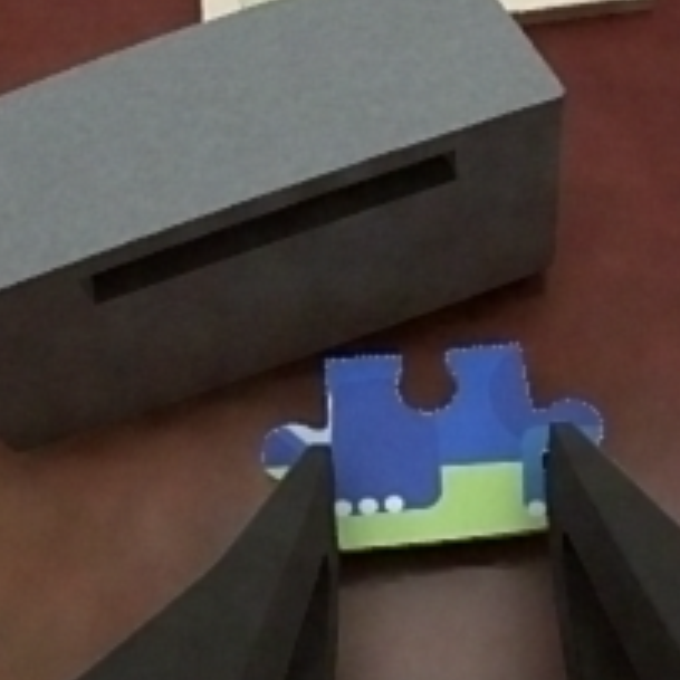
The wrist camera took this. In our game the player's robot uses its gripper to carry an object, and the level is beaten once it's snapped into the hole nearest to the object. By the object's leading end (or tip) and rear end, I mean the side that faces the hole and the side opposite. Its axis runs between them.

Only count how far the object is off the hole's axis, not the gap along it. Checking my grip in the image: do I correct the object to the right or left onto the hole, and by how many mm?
Left, 13.7 mm
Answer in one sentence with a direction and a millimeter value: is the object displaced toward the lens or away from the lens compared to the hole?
It is displaced 27.1 mm away from the lens.
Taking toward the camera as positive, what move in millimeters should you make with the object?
27.1 mm
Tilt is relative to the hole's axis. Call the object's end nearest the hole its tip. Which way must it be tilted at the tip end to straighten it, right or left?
left
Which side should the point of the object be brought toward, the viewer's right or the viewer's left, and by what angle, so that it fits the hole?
The viewer's left, 14°
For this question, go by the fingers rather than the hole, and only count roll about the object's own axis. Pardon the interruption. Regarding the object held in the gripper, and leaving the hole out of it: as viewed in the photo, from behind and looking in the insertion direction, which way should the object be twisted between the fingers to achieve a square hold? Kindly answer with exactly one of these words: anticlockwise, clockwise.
anticlockwise
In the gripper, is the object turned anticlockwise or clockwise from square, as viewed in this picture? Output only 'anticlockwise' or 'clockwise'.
clockwise
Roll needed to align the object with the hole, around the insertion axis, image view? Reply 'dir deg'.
ccw 6
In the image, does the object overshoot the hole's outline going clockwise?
Yes.
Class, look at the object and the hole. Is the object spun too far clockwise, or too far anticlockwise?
clockwise
